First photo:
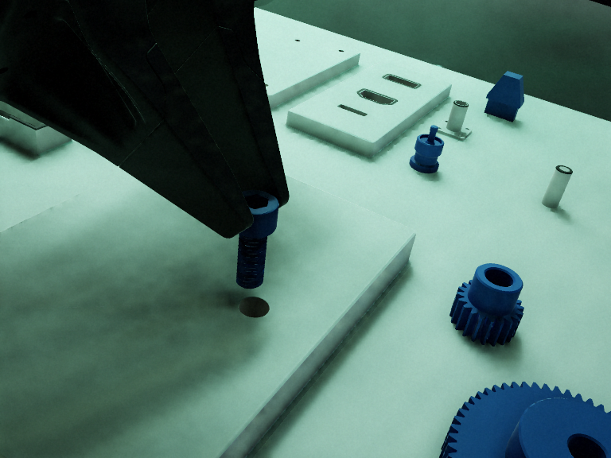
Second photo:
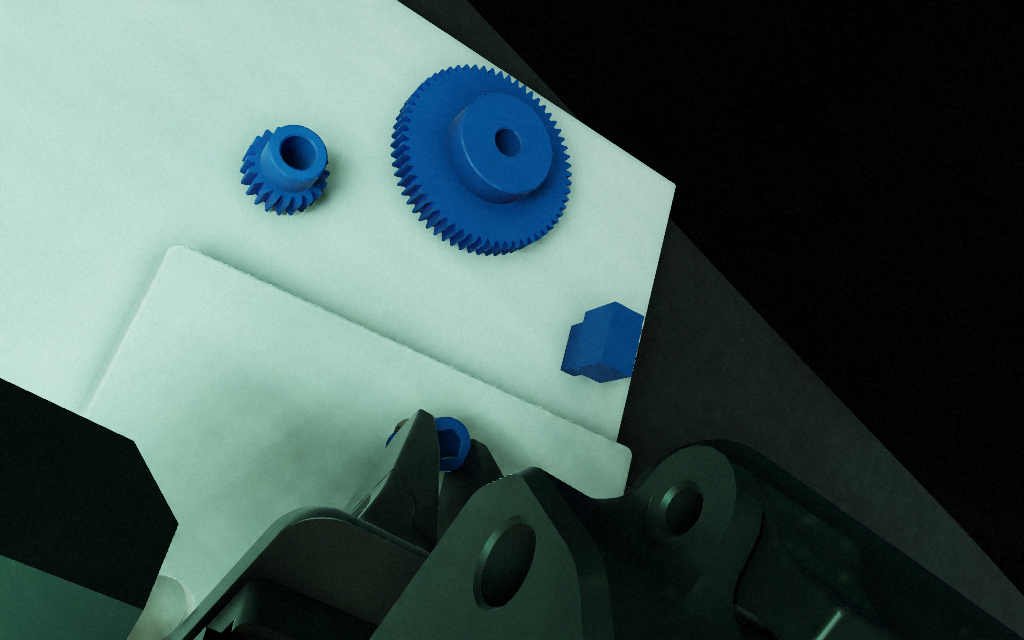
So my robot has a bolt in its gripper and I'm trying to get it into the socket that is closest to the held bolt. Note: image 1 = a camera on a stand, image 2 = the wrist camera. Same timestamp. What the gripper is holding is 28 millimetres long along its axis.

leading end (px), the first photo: [249, 280]
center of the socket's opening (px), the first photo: [254, 306]
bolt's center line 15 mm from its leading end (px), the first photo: [252, 240]
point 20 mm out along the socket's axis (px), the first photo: [261, 253]
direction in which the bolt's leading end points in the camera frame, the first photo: [-0.11, 0.81, 0.57]
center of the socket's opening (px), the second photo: [409, 435]
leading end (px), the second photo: [399, 446]
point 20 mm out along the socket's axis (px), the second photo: [440, 430]
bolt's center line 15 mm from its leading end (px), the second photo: [423, 445]
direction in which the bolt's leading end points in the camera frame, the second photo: [-0.52, 0.16, 0.84]
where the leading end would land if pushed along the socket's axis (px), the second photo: [392, 447]
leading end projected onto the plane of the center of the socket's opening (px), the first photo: [248, 293]
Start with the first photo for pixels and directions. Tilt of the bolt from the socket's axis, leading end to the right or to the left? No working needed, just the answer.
right
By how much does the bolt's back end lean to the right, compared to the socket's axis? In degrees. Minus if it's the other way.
-1.9
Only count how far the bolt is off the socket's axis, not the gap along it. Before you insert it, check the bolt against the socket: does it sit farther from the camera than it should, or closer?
Farther
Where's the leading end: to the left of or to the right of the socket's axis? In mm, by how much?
left, 2.2 mm
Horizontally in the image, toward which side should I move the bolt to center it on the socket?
The right.
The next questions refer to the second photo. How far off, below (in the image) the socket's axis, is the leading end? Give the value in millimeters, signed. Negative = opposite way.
2.5
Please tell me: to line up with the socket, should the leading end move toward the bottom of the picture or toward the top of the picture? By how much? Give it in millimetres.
up, 2.5 mm
